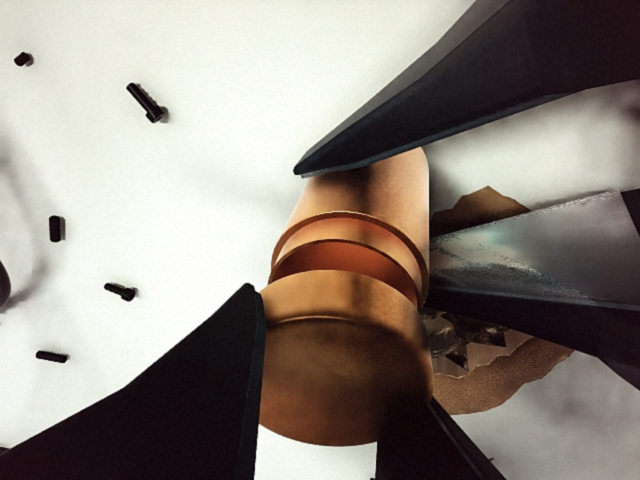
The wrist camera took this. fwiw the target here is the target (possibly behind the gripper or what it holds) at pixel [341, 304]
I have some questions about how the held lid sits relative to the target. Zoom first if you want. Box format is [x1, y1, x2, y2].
[230, 140, 570, 480]
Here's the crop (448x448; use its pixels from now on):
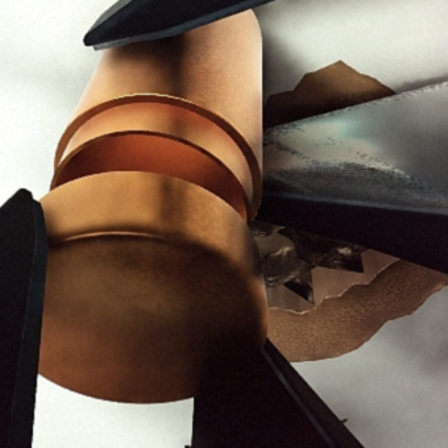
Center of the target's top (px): (147, 216)
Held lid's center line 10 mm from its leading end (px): (129, 328)
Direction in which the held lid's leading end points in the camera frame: [0.08, -0.57, 0.82]
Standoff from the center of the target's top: 10.0 mm
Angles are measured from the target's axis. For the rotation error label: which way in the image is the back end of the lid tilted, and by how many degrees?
Right, 7°
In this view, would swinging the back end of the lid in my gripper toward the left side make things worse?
No
